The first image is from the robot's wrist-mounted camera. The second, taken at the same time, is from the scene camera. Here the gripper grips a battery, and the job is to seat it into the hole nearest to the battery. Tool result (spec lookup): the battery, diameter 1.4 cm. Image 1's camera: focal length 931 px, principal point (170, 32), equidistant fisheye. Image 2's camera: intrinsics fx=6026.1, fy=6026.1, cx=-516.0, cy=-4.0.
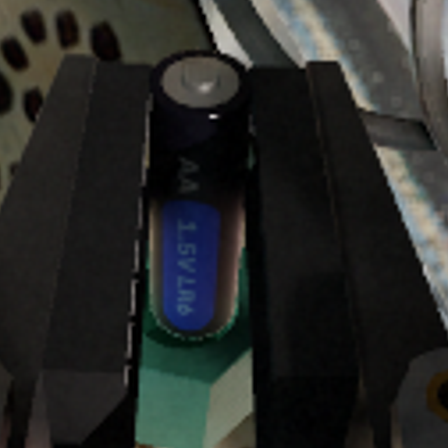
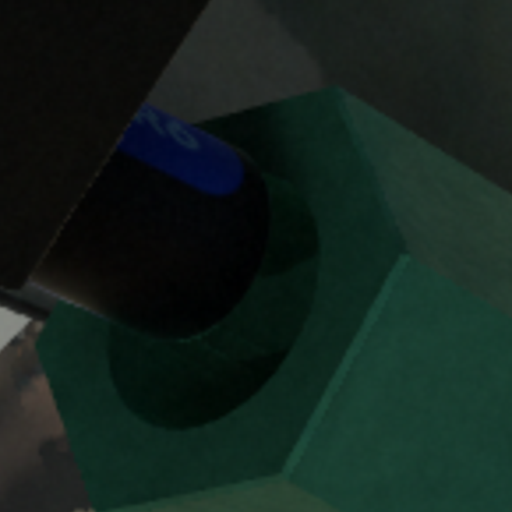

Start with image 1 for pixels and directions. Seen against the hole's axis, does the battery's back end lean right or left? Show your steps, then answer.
Leading end at (193, 305)
50 mm back along its center line: (200, 73)
If it were straight, that would be at (210, 90)
The difference has a component of 10.9 px left
At about 7.83 px/mm, that's 10.9 / 7.83 = 1.4 mm
Its back end leans asin(1.4 / 50) = 2° that way, so its leading end points right
So: left
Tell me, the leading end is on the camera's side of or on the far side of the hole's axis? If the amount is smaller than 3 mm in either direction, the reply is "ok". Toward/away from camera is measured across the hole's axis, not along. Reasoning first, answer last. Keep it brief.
Image 1: leading end at (193, 305), hole at (183, 302)
Image 2: leading end at (199, 246), hole at (212, 299)
Let g be the gap along the axis, d the offset away from image 1's camera, and s the offset to the right in image 1
s ≈ 1.6 mm
In image 1 it looks -0.5 mm out along the axis: 0.54 g + 0.84 d - 0.01 s = -0.5
In image 2 it looks 2.5 mm out along the axis: 0.76 g + 0.19 d + 0.62 s = 2.5
Solving: g = 2.5 mm, d = -2.2 mm
So: ok
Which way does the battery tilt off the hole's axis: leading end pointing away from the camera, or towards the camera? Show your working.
If it were straight, the battery would be seen about 33° from end-on
It's seen about 36° from end-on
Its back end leans 36 - 33 = 3° away from the camera, so its leading end points towards the camera
So: towards
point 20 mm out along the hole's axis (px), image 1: (188, 231)
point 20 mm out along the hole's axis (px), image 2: (7, 179)
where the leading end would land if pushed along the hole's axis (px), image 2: (224, 261)
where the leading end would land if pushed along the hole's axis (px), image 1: (192, 313)
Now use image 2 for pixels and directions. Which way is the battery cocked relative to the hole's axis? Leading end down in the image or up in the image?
up
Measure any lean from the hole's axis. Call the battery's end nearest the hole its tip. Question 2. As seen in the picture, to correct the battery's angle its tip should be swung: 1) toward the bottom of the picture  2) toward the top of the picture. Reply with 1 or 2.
1
